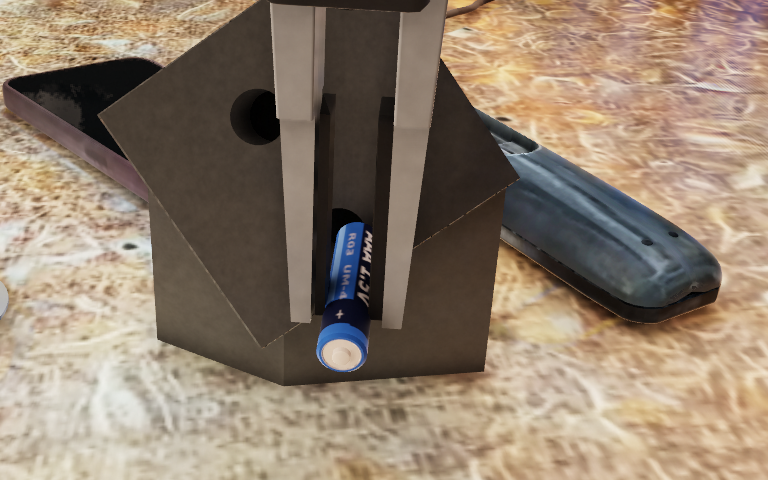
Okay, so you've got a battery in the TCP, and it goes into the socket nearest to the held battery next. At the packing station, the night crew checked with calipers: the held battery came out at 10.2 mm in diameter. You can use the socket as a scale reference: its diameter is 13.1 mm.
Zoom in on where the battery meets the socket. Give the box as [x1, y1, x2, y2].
[270, 180, 490, 400]
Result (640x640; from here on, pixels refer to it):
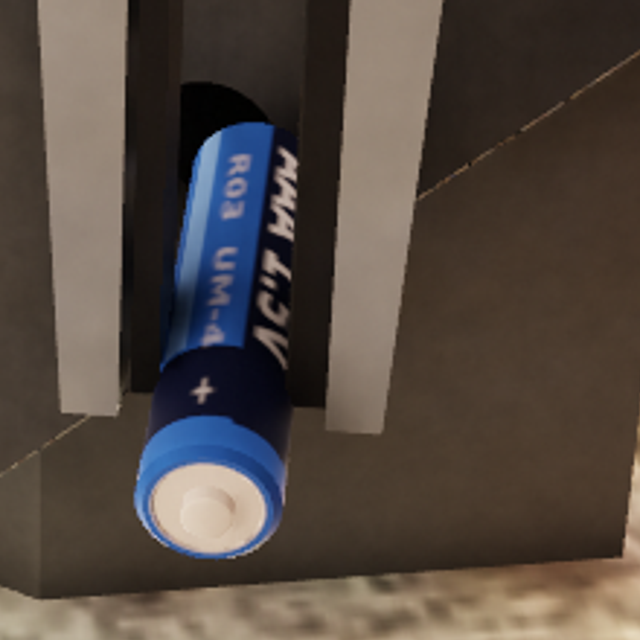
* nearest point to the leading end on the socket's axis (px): x=198, y=166
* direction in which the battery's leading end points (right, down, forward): [0.06, -0.56, 0.83]
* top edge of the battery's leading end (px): x=254, y=116
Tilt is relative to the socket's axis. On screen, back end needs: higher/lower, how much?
Higher, 26°
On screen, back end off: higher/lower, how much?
Lower, 26°
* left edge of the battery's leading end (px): x=193, y=168
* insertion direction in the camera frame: [0.05, -0.13, 0.99]
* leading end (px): x=257, y=169
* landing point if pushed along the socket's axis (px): x=259, y=166
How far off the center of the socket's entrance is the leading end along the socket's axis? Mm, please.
Unclear when looking along the axis: probably 0 to 8 mm. A side view would settle it.
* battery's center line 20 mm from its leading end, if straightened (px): x=237, y=205
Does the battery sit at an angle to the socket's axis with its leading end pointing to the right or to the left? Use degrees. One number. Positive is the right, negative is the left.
1
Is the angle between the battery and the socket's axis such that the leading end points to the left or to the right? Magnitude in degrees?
1° right
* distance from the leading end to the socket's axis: 4.8 mm
